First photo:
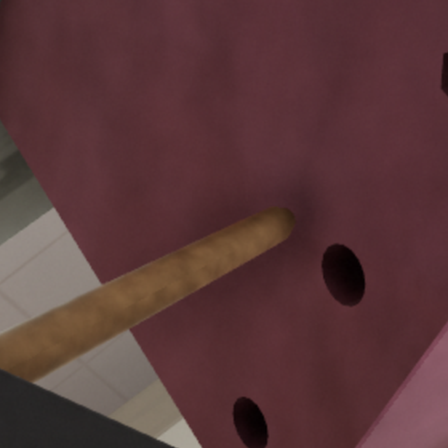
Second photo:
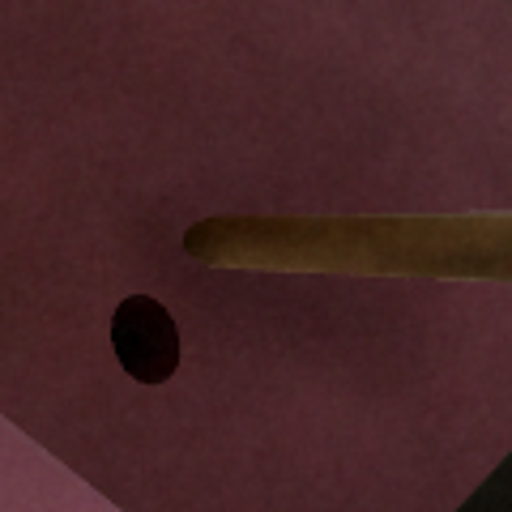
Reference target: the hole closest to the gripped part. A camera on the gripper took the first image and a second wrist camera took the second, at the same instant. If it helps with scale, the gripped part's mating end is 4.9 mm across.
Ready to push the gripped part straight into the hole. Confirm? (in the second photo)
Not yet. Tilt the gripped part's tail end 16° up in the image and 5° away from the camera, pivoting on its leading end. Move the gripped part 5.6 mm down in the image and 6.8 mm towards the camera. Then guide it straight in.
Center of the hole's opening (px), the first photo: (343, 275)
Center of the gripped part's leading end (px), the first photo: (285, 219)
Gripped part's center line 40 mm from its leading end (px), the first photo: (30, 350)
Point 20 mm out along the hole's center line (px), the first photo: (192, 326)
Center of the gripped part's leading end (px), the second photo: (195, 240)
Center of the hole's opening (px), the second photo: (146, 339)
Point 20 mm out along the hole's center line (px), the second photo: (348, 265)
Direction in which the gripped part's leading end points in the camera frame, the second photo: [-0.83, 0.05, 0.56]
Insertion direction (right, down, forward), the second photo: [-0.80, 0.34, 0.49]
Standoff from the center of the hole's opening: 1.7 mm
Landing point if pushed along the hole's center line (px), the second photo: (179, 247)
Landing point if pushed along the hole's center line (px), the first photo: (297, 215)
